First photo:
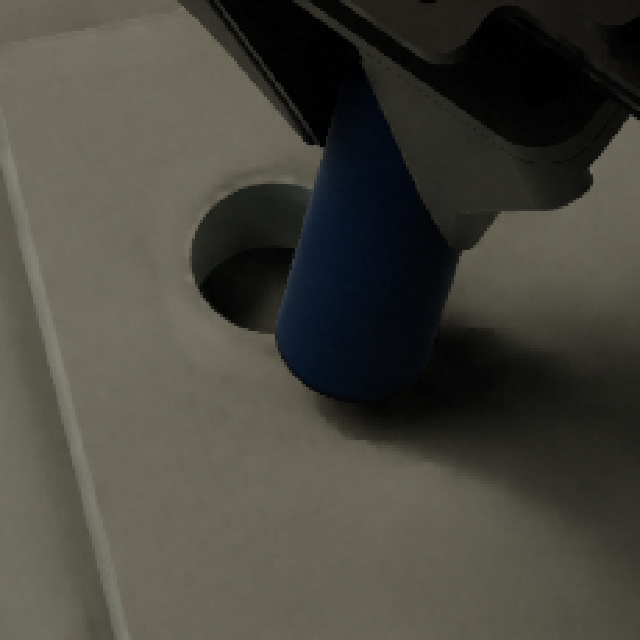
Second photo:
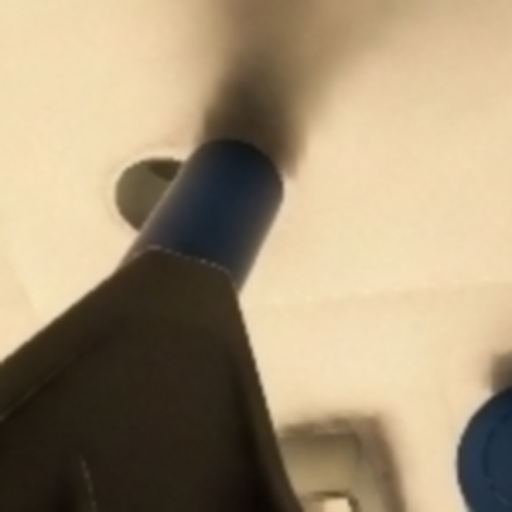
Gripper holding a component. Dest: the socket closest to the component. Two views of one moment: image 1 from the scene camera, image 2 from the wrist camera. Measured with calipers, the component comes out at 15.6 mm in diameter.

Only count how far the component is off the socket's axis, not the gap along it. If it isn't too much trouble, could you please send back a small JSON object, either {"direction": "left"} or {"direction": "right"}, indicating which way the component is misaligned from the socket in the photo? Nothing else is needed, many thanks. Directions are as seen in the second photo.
{"direction": "right"}
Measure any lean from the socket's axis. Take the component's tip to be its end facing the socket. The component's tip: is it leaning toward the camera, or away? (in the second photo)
away
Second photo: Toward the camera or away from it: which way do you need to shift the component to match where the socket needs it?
Away
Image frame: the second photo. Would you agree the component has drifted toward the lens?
Yes
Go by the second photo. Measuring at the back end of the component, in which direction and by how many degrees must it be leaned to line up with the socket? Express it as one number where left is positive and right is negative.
-10°
